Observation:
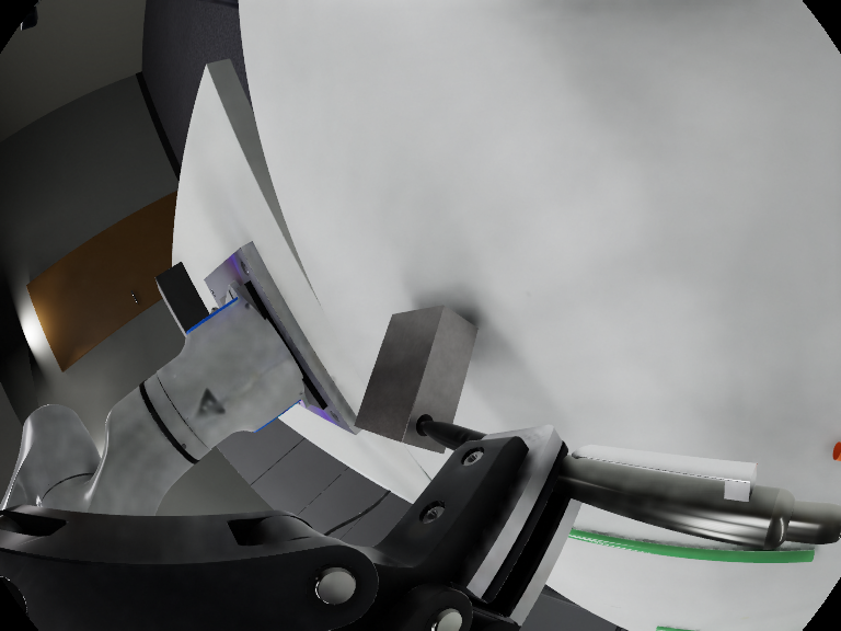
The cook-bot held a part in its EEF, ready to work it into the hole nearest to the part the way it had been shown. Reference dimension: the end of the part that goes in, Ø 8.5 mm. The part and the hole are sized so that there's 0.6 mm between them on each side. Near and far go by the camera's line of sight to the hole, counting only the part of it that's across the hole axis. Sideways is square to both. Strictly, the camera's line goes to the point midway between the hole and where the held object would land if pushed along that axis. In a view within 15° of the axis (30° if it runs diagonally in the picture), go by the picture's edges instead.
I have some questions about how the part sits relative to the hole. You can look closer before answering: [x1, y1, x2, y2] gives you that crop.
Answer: [380, 390, 490, 500]
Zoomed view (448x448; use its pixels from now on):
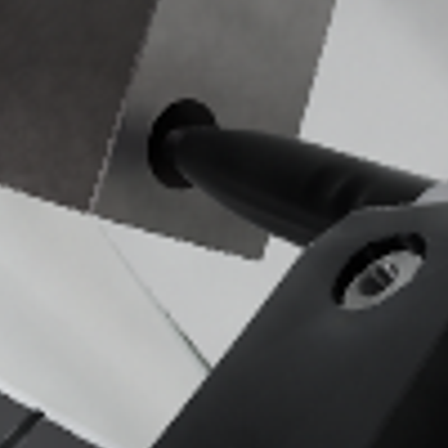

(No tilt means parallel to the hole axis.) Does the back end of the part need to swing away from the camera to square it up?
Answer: Yes

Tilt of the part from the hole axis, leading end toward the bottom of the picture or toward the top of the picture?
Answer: Up

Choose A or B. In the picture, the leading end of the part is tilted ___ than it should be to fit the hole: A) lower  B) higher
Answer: B

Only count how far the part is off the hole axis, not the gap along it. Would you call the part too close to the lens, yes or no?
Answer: Yes

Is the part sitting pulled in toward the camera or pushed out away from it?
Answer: Pulled in toward the camera, 2 mm.

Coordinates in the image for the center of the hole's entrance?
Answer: [184, 144]

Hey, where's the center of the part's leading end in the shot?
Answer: [177, 145]

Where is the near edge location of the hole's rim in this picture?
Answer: [148, 136]

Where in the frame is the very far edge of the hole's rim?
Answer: [218, 152]

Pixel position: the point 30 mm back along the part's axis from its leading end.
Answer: [317, 198]

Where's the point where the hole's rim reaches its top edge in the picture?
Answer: [194, 99]

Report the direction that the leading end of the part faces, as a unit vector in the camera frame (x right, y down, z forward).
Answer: [-0.37, 0.15, 0.92]

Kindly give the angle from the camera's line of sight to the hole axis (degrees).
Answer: 41°

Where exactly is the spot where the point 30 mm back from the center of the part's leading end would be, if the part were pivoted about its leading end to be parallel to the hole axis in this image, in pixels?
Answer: [402, 192]

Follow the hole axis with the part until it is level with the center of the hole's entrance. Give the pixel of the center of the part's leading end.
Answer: [169, 143]
